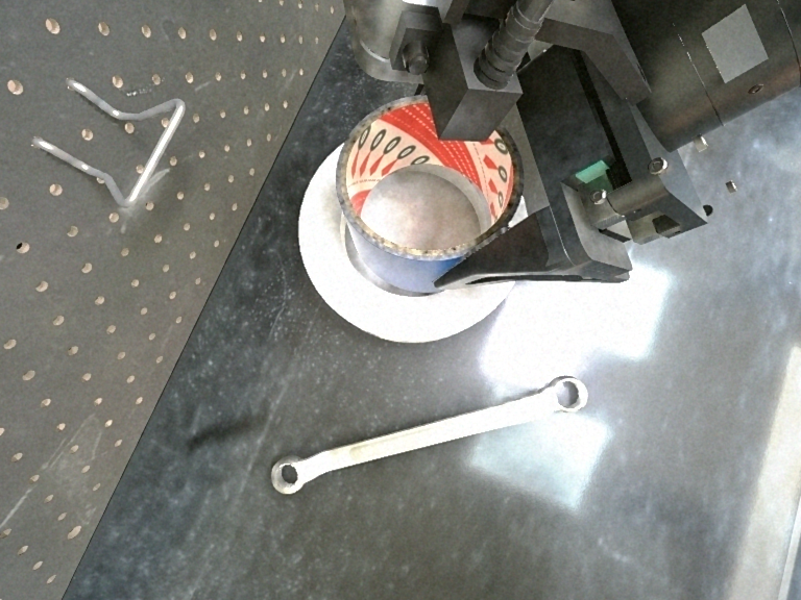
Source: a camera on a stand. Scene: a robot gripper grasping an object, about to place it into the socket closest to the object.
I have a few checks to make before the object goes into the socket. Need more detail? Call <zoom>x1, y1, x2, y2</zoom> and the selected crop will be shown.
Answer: <zoom>310, 70, 600, 360</zoom>
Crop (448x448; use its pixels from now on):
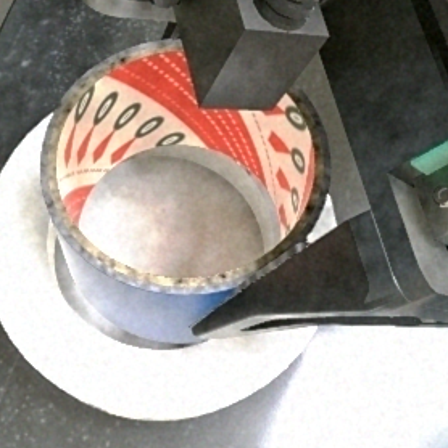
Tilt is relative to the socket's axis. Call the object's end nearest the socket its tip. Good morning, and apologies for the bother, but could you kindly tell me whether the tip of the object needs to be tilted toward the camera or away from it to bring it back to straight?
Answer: Away
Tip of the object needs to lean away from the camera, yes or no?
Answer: Yes
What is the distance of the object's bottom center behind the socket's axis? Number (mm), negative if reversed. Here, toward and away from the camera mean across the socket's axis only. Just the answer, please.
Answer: 0.9
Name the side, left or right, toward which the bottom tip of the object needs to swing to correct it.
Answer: left
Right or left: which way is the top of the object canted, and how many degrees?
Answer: Left, 2 degrees
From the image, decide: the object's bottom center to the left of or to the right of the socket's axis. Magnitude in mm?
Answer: 6.6 mm right
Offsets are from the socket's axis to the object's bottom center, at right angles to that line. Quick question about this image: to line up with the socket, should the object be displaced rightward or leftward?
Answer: It should be displaced leftward.
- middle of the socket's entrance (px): [160, 239]
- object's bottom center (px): [178, 233]
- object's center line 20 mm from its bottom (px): [180, 206]
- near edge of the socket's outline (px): [147, 349]
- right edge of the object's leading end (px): [294, 244]
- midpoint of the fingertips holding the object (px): [176, 217]
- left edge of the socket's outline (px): [48, 227]
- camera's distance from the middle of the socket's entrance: 22.8 cm
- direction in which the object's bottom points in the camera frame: [0.03, 0.26, 0.97]
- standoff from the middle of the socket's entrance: 5.4 mm
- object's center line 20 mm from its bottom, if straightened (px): [182, 212]
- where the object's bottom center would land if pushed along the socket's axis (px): [178, 238]
